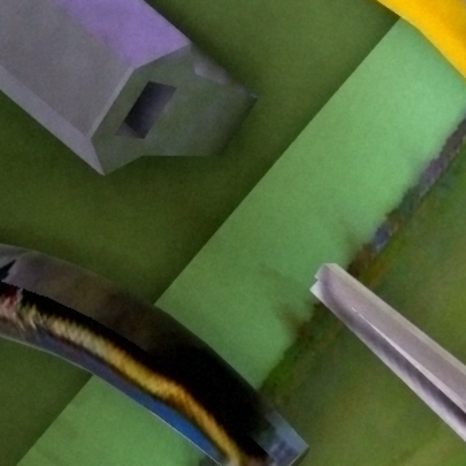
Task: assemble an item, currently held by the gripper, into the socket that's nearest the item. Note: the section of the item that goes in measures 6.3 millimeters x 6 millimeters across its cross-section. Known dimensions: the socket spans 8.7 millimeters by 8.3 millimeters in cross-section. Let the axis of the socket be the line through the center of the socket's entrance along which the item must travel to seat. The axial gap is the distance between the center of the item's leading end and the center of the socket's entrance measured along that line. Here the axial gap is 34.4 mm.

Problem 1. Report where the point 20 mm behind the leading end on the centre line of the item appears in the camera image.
(440, 376)
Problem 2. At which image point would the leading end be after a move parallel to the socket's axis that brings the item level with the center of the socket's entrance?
(113, 99)
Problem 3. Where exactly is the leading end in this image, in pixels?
(320, 274)
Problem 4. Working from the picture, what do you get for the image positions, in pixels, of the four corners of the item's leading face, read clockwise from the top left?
(323, 262), (336, 263), (318, 286), (304, 286)
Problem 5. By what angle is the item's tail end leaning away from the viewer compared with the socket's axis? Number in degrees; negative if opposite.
1
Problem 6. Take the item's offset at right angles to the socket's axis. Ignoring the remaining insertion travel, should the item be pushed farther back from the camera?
Yes.
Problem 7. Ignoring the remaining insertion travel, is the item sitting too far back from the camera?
No.
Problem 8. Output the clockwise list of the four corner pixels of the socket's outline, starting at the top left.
(148, 80), (177, 87), (144, 139), (114, 135)
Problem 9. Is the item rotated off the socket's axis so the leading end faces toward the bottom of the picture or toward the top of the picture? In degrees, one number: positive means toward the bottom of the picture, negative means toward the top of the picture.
0
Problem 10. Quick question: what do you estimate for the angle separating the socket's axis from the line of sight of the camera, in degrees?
67 degrees
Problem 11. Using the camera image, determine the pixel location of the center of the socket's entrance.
(146, 110)
